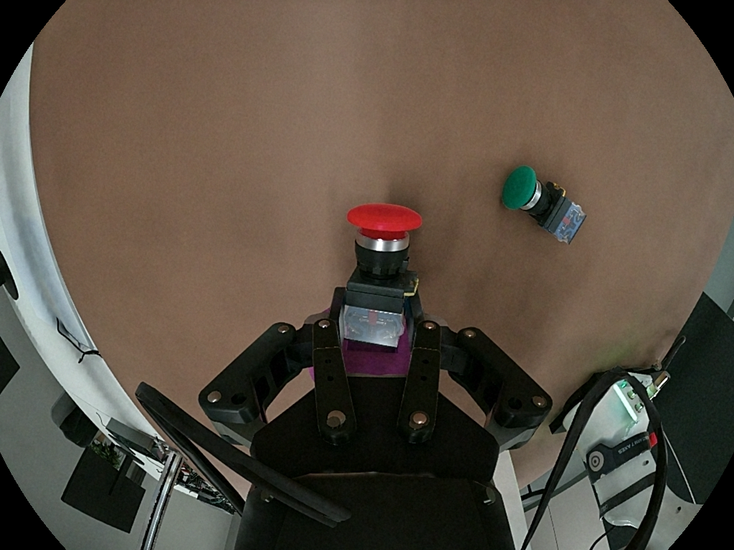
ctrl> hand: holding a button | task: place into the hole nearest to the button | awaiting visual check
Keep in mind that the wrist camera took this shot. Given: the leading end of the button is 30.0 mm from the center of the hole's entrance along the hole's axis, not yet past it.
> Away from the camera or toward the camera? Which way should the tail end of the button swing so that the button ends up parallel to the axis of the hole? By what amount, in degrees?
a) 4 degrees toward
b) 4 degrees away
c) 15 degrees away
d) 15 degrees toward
a
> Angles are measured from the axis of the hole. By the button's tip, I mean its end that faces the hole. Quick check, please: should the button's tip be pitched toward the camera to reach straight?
No
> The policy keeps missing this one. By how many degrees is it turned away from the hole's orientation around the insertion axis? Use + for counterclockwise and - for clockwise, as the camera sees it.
-10°
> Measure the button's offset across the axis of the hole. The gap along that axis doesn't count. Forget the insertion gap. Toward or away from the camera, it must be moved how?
Away from the camera
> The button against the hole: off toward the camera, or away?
toward the camera
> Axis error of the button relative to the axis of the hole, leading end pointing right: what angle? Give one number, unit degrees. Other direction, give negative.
1
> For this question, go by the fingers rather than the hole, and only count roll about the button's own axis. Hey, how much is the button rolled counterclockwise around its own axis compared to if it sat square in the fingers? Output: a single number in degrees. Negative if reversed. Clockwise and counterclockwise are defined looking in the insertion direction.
-10
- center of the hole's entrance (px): (372, 337)
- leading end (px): (374, 332)
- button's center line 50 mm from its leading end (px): (380, 260)
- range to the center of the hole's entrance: 22.1 cm
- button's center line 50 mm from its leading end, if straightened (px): (381, 263)
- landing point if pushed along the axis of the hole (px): (370, 363)
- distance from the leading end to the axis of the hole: 26 mm
